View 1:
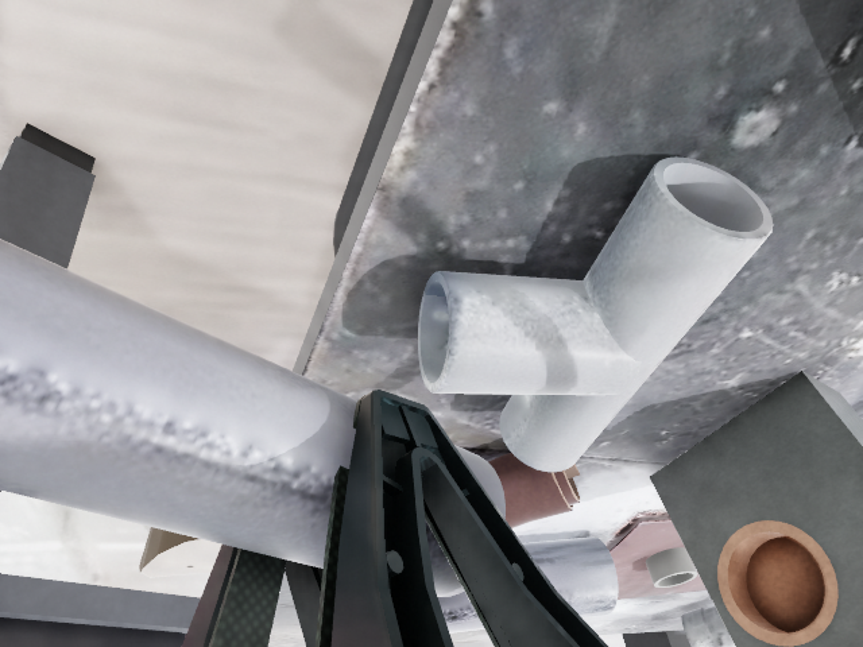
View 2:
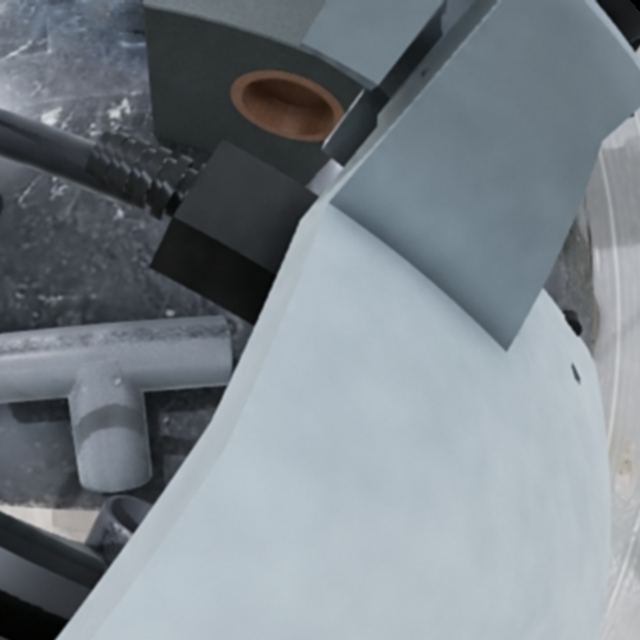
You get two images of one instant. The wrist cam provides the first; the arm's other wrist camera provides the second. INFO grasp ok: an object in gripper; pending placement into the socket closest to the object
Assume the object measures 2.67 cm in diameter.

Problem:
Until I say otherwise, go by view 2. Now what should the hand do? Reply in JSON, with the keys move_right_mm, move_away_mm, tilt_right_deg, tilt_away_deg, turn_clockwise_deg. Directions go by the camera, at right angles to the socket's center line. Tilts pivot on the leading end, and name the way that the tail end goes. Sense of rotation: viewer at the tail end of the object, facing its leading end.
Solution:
{"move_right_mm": 0.0, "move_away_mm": -0.4, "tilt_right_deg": 8, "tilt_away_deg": -2, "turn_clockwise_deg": 0}
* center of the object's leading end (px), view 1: (451, 521)
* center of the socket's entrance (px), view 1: (773, 581)
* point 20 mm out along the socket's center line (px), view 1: (739, 574)
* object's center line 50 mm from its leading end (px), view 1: (216, 440)
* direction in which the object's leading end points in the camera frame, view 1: [0.70, 0.42, 0.58]
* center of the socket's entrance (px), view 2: (287, 108)
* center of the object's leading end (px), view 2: (147, 520)
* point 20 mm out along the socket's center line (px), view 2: (271, 161)
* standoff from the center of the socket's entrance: 127 mm
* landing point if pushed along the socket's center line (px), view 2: (287, 109)
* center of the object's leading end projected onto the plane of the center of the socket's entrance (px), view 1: (772, 579)
